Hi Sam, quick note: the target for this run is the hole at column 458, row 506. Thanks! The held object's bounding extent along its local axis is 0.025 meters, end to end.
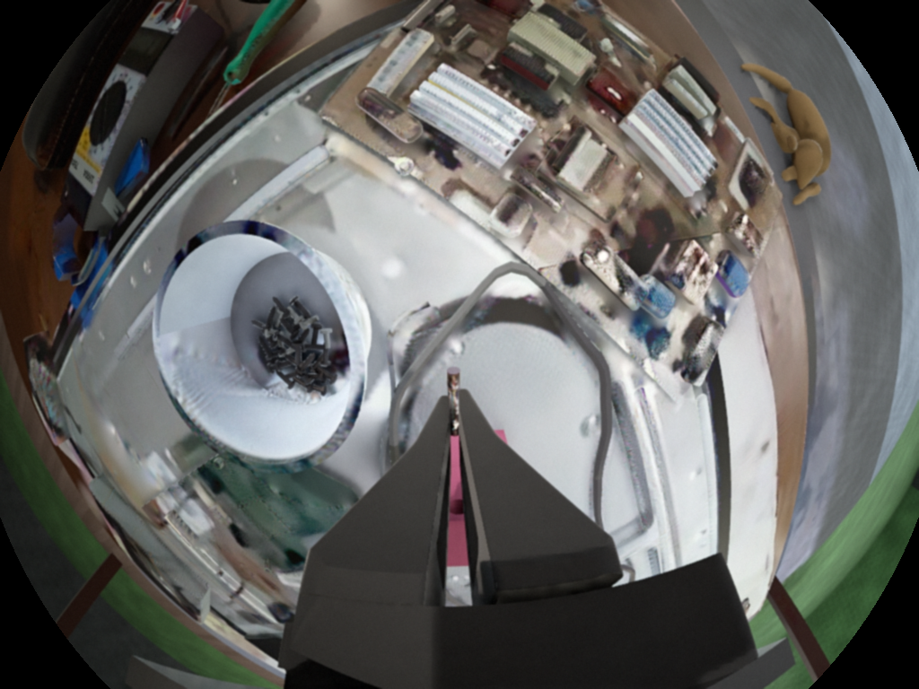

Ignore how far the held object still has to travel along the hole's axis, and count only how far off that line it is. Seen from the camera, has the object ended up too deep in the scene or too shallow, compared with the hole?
Too deep
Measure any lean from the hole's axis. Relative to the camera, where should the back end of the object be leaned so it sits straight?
Away from the camera
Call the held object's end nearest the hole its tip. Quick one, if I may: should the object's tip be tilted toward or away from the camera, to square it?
Toward
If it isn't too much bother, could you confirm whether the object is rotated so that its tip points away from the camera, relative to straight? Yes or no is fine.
Yes
